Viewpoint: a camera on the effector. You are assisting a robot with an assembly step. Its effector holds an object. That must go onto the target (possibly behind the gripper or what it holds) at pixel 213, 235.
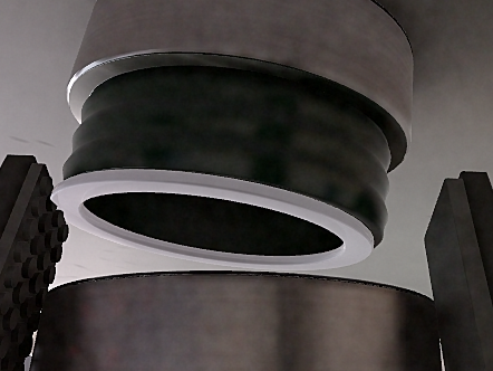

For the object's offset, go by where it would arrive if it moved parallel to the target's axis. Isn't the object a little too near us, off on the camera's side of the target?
No
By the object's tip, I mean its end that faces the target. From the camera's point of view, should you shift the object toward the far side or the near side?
The near side
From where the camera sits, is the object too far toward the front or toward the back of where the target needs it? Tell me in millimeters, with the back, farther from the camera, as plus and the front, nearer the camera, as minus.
+3.2 mm
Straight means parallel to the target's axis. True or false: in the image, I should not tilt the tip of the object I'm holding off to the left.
True
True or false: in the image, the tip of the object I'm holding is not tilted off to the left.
False
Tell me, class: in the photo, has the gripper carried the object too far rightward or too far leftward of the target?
It has carried it too far rightward.
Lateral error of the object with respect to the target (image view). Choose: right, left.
Right
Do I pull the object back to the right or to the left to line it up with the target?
left
